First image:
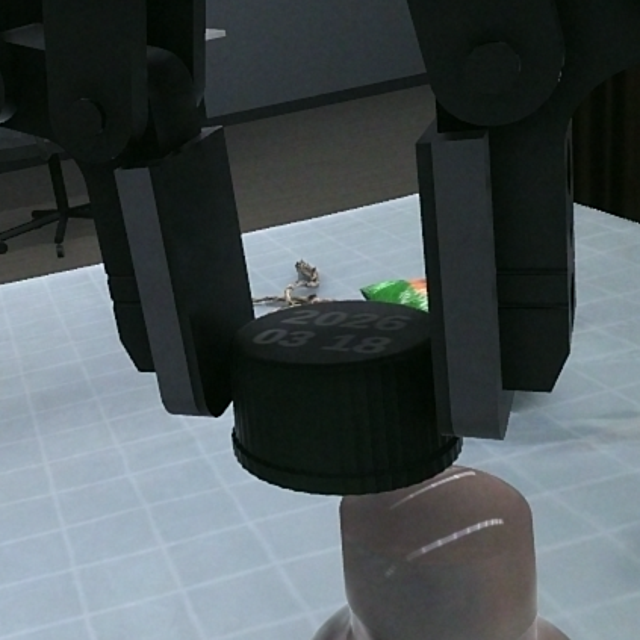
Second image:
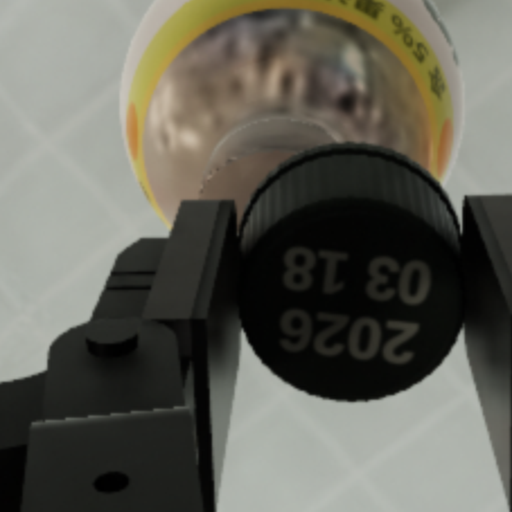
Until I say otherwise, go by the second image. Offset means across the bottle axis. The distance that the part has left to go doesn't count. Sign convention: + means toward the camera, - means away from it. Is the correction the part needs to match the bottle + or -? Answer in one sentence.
The correction is -.
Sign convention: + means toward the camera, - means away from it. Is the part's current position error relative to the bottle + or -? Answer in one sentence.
The error is +.
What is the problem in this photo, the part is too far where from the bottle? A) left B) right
B
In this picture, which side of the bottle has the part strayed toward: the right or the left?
It has strayed toward the right.
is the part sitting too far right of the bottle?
yes
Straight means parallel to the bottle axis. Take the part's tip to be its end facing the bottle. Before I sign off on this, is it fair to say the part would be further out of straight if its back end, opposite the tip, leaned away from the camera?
Yes
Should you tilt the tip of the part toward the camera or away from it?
away
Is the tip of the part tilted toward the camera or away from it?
toward
